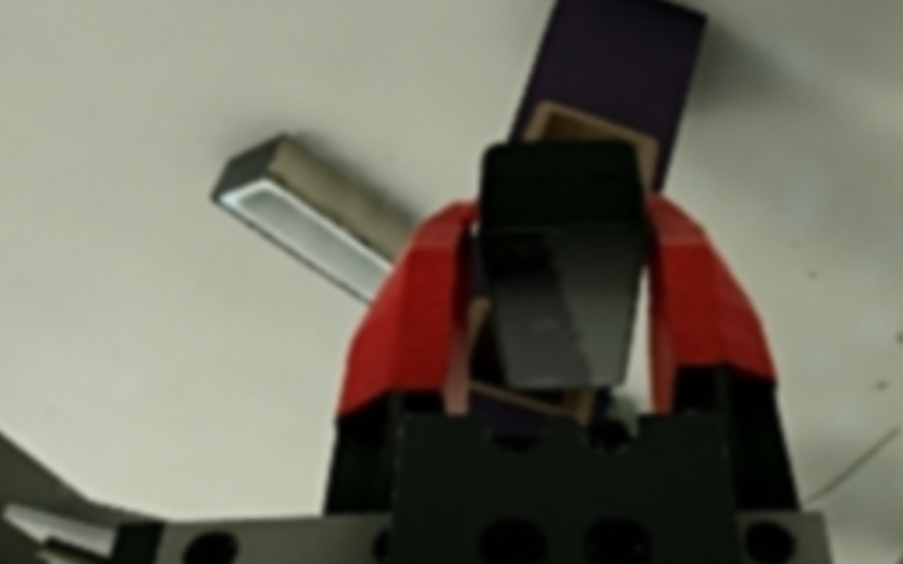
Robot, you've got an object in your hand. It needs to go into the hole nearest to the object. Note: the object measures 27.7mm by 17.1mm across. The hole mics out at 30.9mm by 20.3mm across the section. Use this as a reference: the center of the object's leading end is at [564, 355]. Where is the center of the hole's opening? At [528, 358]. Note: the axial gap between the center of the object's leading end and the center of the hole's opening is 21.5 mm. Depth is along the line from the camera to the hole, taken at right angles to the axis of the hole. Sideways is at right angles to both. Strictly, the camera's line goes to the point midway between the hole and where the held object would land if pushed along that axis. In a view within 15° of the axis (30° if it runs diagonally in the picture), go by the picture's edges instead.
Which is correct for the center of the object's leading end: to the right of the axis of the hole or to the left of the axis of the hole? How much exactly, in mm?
Right, 8 mm

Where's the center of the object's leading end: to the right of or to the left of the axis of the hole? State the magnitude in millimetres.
Right, 8 mm

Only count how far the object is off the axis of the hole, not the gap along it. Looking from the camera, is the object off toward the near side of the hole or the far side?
Near side

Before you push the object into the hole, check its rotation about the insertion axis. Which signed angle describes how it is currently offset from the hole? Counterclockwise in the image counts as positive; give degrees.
+17°

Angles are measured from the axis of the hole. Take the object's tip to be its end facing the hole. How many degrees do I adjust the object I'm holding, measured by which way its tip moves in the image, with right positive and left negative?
-9°

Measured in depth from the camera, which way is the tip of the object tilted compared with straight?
Away from the camera

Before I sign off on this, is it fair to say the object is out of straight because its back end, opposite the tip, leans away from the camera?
No

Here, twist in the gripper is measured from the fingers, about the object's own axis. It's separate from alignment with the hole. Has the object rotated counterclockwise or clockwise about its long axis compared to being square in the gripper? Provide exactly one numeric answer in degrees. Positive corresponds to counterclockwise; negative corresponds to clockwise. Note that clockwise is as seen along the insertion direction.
1
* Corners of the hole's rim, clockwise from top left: [481, 305], [595, 342], [576, 413], [458, 375]
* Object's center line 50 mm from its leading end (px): [563, 274]
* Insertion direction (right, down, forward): [-0.21, 0.40, 0.89]
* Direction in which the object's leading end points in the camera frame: [-0.01, 0.34, 0.94]
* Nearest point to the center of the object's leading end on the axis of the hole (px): [543, 325]
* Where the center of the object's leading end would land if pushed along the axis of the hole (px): [547, 387]
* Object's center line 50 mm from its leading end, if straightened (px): [615, 259]
